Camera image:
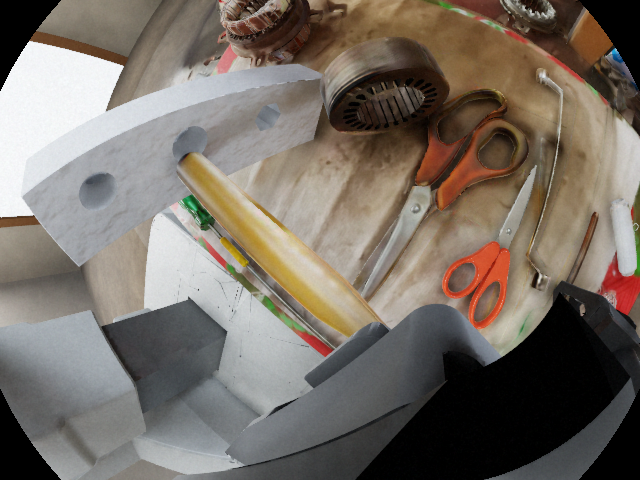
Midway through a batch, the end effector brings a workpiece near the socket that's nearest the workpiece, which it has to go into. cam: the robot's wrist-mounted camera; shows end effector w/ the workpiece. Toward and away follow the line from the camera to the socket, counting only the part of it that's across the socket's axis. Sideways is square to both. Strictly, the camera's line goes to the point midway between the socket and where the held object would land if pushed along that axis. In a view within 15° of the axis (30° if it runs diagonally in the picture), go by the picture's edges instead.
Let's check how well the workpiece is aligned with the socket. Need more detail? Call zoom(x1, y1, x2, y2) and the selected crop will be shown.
zoom(120, 90, 270, 240)
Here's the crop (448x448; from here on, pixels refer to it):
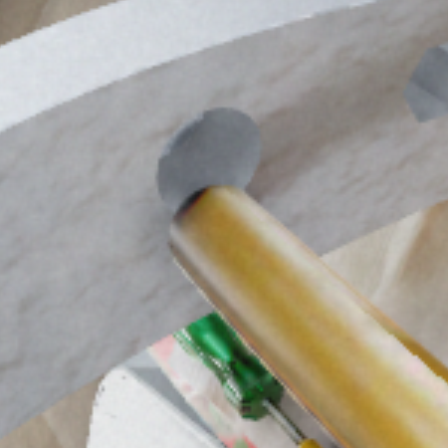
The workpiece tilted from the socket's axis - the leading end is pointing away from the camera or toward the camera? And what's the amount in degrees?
Toward, 1°
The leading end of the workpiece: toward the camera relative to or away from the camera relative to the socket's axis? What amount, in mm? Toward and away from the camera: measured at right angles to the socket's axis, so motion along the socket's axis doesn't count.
Away, 5 mm
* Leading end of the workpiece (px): (205, 221)
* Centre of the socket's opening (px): (210, 163)
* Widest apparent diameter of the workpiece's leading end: 89 px
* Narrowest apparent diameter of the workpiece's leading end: 62 px
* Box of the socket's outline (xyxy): [156, 107, 261, 216]
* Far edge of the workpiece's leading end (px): (226, 242)
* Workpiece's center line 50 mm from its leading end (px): (334, 356)
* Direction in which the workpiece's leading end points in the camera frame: [-0.73, -0.64, 0.23]
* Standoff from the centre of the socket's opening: 7 mm
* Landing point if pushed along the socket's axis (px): (192, 206)
